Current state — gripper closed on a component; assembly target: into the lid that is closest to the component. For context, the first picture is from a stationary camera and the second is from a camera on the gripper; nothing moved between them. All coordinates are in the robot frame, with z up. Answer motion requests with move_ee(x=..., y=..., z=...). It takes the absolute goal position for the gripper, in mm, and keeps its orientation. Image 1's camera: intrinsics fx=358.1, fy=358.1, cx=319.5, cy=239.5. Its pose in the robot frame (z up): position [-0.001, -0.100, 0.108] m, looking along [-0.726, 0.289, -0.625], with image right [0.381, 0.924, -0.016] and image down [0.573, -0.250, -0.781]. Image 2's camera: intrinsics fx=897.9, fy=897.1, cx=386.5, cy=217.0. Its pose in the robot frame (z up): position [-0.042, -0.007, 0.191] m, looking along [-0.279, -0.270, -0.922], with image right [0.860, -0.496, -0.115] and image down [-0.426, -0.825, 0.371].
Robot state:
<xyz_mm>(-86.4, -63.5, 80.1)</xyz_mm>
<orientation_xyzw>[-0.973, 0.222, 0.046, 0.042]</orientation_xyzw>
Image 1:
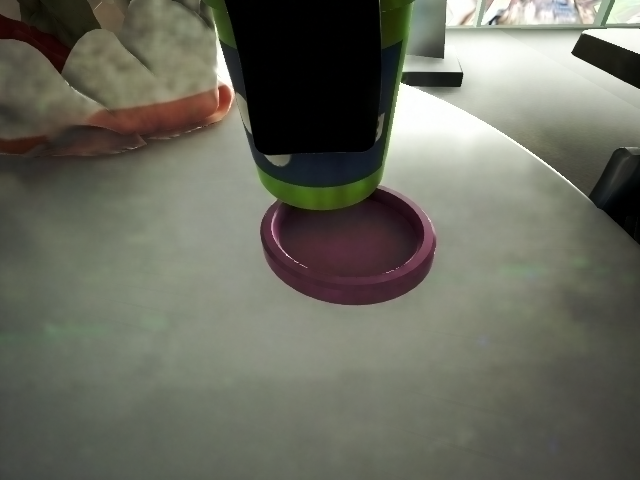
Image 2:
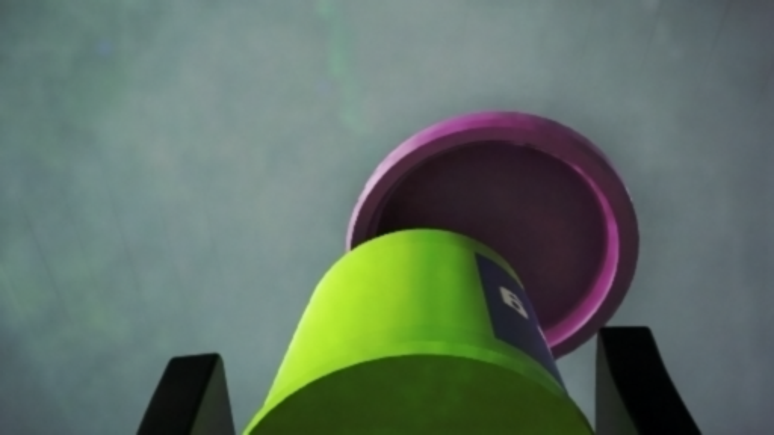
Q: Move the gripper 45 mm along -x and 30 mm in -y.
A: move_ee(x=-131.4, y=-93.5, z=80.1)
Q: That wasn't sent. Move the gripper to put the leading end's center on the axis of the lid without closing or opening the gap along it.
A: move_ee(x=-72.0, y=-61.6, z=80.1)
